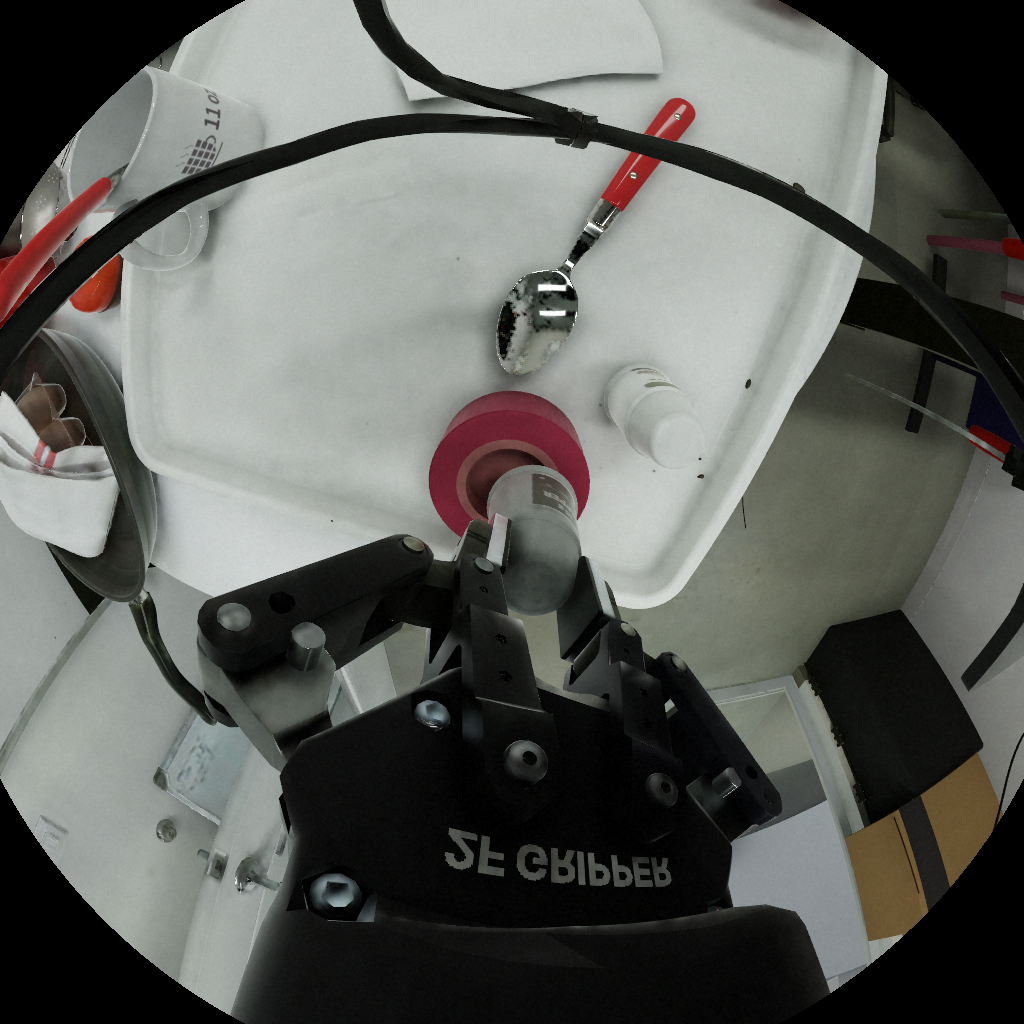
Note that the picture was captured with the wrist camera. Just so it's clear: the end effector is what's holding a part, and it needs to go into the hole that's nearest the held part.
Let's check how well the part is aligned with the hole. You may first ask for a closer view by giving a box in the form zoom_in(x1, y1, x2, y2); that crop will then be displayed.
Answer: zoom_in(400, 300, 740, 640)
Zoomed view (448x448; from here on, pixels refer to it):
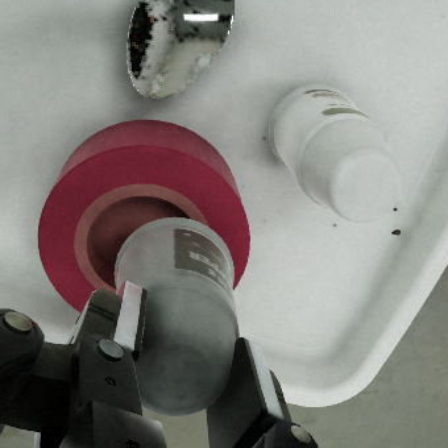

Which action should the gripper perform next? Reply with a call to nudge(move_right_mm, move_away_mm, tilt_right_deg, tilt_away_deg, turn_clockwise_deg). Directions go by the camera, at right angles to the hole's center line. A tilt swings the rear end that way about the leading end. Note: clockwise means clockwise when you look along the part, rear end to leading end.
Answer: nudge(-12.4, -1.4, 1, 10, 0)
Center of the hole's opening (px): (143, 248)
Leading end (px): (174, 273)
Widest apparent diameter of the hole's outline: 114 px
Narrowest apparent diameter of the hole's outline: 99 px
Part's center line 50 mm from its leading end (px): (175, 336)
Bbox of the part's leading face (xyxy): [115, 216, 233, 326]
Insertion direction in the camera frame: [0.03, -0.53, 0.85]
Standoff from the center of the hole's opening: 17 mm
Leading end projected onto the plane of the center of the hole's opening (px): (173, 252)
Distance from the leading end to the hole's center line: 13 mm
